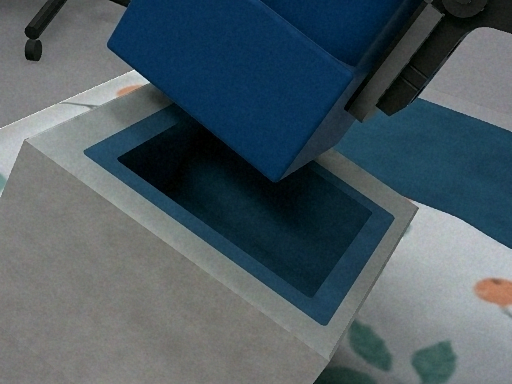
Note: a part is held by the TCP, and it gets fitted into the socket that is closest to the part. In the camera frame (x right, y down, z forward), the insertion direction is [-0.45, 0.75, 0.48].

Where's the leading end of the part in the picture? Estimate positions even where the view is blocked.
[230, 100]
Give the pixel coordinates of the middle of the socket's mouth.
[256, 188]
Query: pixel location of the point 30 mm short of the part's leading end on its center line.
[283, 20]
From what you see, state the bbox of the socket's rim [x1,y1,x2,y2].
[115, 102, 373, 299]
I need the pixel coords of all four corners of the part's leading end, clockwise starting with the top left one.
[102, 46], [196, 34], [336, 146], [274, 185]
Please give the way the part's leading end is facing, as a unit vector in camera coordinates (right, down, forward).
[-0.54, 0.75, 0.39]
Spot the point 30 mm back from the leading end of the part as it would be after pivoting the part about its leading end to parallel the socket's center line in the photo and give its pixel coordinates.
[275, 18]
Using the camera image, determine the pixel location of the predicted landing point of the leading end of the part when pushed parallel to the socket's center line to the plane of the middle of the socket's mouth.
[215, 127]
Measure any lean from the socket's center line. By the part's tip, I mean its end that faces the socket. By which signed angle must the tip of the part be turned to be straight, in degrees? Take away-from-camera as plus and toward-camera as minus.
+5°
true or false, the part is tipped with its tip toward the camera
true
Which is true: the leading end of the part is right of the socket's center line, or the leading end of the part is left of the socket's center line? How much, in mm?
left, 20.0 mm
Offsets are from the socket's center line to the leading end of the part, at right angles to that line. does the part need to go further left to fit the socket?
no
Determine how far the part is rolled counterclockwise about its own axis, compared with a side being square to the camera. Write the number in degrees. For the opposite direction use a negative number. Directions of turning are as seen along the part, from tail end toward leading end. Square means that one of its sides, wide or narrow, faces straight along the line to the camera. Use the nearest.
-14
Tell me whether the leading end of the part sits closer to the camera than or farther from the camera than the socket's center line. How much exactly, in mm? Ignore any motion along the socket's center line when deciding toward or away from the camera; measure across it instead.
farther, 21.3 mm
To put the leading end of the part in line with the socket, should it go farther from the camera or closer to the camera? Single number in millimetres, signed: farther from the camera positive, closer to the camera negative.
-21.3
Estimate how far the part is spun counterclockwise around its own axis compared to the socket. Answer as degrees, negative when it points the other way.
-3
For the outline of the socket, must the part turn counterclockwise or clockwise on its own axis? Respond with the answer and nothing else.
counterclockwise
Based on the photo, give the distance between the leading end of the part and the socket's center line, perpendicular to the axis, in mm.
29.2 mm
